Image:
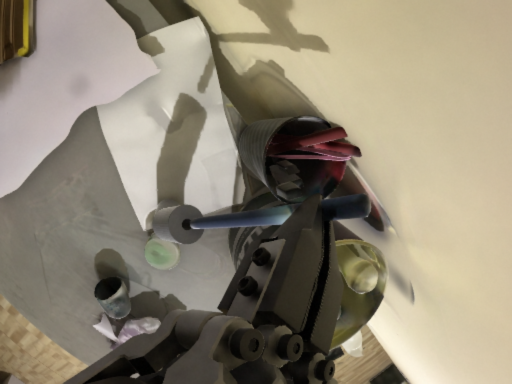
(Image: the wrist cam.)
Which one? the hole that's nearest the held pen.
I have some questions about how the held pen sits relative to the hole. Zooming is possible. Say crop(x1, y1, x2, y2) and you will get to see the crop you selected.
crop(160, 180, 260, 280)
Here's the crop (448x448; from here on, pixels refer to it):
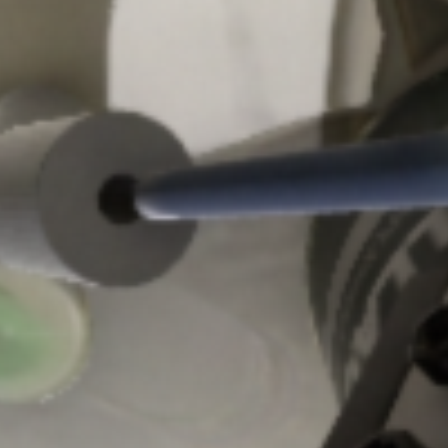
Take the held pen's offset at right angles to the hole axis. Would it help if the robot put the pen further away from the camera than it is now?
No
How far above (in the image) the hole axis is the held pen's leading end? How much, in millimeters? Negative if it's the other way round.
0.8
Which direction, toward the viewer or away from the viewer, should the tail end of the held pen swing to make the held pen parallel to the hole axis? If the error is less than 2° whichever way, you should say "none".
none
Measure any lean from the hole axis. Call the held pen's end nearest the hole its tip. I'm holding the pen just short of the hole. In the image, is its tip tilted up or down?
Down
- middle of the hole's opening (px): [121, 199]
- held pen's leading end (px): [153, 195]
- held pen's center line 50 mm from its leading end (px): [303, 182]
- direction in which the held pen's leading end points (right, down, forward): [-0.62, 0.14, 0.77]
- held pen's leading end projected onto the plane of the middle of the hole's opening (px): [131, 195]
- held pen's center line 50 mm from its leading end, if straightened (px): [299, 194]
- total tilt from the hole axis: 2°
